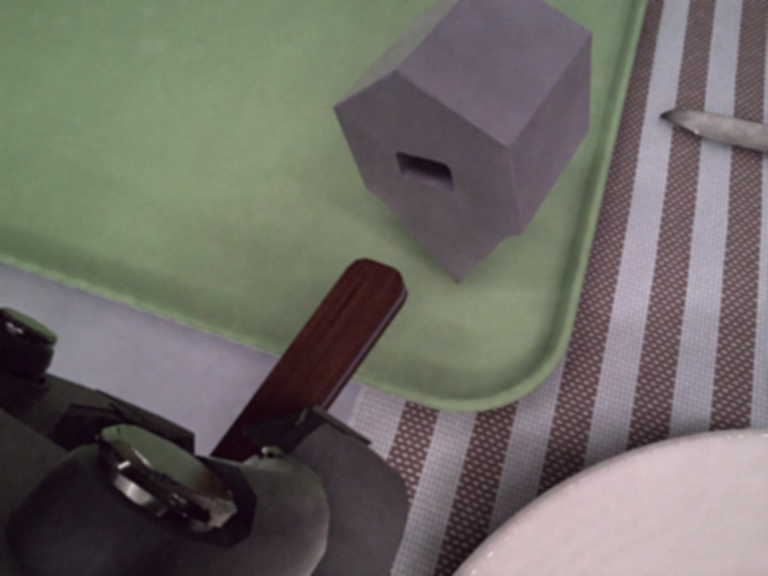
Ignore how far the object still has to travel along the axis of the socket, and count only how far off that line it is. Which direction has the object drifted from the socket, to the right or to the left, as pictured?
It has drifted to the right.
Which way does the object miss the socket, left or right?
right
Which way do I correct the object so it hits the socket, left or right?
left
